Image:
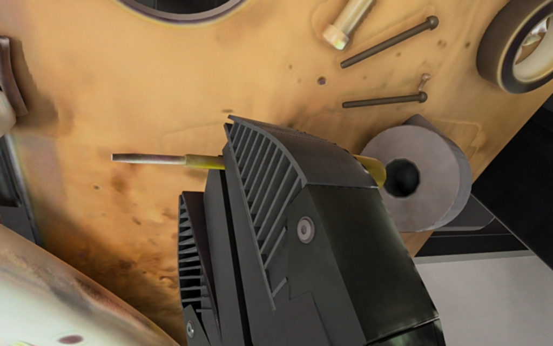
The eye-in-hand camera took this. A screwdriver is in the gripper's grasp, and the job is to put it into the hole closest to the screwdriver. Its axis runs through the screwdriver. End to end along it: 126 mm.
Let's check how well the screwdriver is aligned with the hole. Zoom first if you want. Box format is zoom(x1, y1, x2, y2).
zoom(350, 130, 450, 230)
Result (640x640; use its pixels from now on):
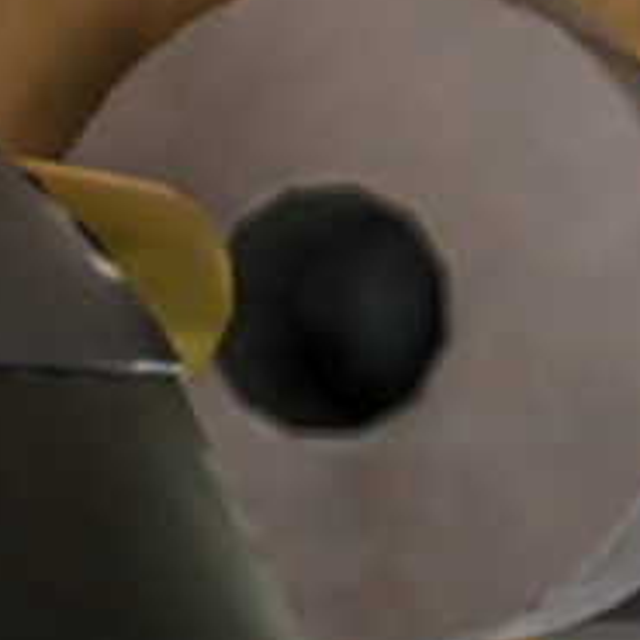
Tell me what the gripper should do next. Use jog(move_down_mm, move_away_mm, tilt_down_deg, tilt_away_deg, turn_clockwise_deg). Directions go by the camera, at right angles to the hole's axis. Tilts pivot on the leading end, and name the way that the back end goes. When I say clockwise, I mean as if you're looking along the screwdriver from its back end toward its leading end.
jog(0.0, -4.4, -1, -7, 0)
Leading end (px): [148, 291]
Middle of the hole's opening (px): [322, 311]
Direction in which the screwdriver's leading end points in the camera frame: [0.79, 0.05, 0.61]
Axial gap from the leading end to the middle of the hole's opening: 22.7 mm
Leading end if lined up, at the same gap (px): [197, 296]
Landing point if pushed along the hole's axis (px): [274, 306]
